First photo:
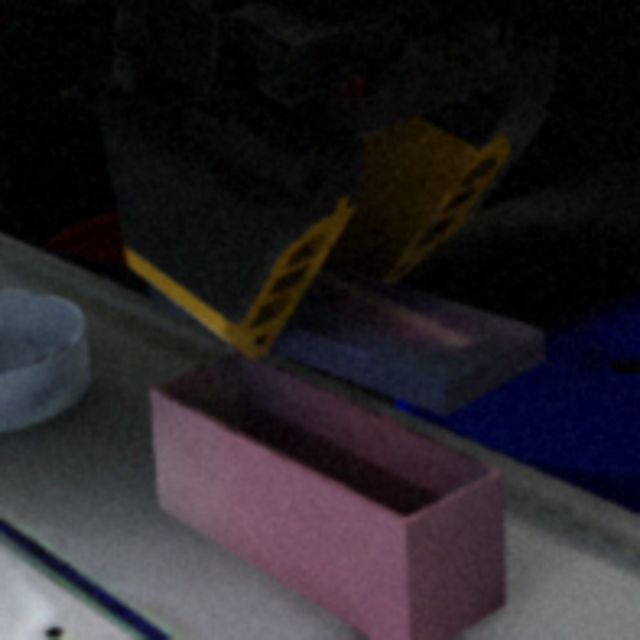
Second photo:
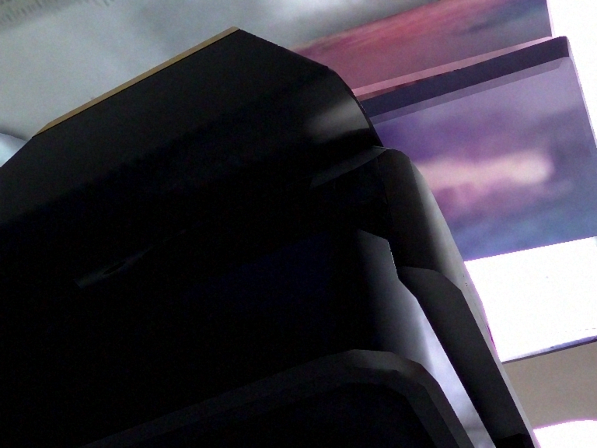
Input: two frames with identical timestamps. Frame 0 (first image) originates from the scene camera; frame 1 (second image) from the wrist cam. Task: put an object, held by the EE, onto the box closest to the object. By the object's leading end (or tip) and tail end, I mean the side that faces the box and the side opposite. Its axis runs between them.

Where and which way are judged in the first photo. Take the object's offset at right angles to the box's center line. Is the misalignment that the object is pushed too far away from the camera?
Yes
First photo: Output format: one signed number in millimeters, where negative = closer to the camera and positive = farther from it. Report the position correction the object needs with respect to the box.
-3
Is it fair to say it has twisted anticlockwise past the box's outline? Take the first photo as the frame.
Yes
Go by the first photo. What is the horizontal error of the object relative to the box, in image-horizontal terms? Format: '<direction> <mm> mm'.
right 6 mm
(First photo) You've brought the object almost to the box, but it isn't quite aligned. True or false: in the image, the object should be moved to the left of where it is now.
True
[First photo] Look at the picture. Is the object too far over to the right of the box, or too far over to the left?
right
